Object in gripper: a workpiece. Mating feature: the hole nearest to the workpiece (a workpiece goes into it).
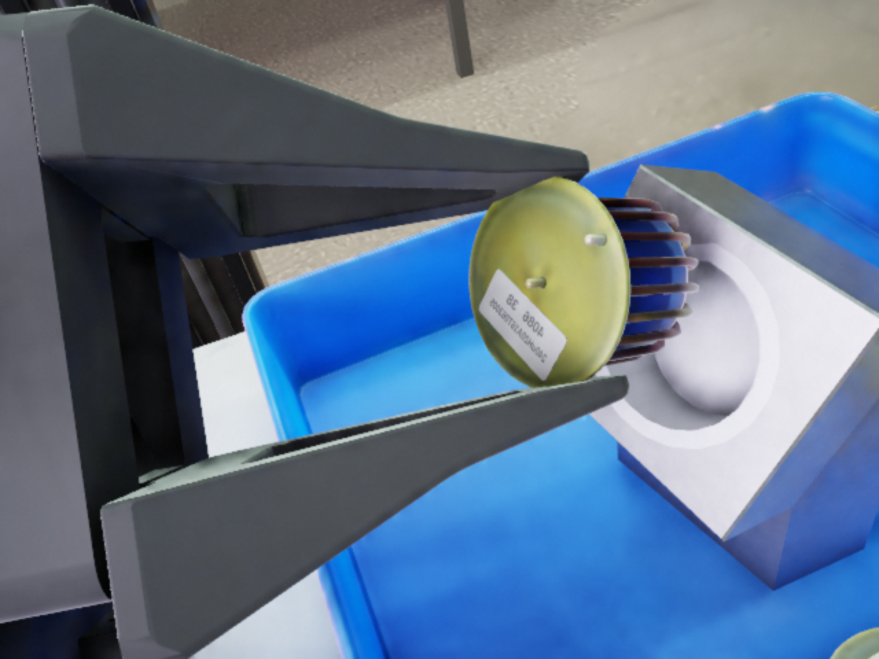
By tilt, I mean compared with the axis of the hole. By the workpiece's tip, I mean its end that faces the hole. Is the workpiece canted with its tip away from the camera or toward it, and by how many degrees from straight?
Tip toward the camera, 2°

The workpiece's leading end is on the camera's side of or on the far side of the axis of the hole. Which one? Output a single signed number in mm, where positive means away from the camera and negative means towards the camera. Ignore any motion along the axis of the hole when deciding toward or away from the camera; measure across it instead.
1.3

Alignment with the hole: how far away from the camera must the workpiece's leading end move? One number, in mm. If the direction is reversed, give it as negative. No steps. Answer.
-1.3

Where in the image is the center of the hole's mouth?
(674, 342)

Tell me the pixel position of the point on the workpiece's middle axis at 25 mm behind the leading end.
(544, 284)

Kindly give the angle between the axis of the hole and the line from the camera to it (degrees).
33 deg

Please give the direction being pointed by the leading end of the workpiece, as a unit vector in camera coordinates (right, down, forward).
[0.78, -0.09, 0.62]

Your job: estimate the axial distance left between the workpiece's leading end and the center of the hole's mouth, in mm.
8.1 mm

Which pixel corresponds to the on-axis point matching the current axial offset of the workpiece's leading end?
(649, 346)

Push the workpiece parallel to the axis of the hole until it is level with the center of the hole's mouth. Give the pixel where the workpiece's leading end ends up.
(660, 275)

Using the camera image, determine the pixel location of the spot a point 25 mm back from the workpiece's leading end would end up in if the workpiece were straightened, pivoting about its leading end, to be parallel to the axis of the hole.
(548, 282)
